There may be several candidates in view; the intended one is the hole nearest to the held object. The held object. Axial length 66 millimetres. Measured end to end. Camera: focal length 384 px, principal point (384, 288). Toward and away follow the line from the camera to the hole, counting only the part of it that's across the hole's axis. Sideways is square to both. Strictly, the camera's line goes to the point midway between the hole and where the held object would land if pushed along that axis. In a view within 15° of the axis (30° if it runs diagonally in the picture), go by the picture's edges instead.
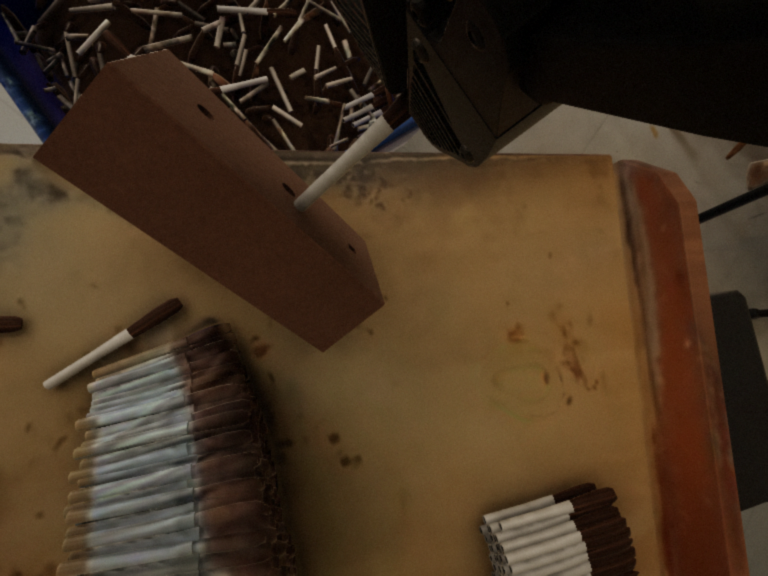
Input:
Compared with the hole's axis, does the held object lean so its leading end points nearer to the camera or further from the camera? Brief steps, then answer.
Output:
If it were straight, the held object would be seen about 74° from end-on
It's seen about 67° from end-on
Its back end leans 74 - 67 = 7° nearer to the camera, so its leading end points further from the camera
=> Further
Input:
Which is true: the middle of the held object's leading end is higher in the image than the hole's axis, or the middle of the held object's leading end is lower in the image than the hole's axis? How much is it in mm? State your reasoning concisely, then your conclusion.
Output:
Leading end at (298, 206), hole at (288, 189)
Gap along the axis ≈ 1.0 mm
Pushed straight in, it lands at (296, 208)
Its miss has a component of 19.1 px toward the bottom of the picture
Scale that way ≈ 3.04 px/mm
Offset = 19.1 / 3.04 = 6.3 mm
=> Lower, 6.3 mm
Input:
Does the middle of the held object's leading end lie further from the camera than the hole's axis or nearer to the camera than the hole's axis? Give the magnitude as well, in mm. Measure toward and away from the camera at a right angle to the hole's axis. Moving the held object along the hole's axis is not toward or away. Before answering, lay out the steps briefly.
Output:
Leading end at (298, 206), hole at (288, 189)
Gap along the axis ≈ 1.0 mm
Pushed straight in, it lands at (296, 208)
Its miss has a component of 7.6 px nearer to the camera
Scale that way ≈ 0.78 px/mm
Offset = 7.6 / 0.78 = 9.7 mm
=> Nearer, 9.7 mm
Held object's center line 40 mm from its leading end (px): (387, 122)
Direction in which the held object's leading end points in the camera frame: [-0.75, 0.56, 0.36]
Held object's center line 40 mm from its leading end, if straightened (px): (389, 123)
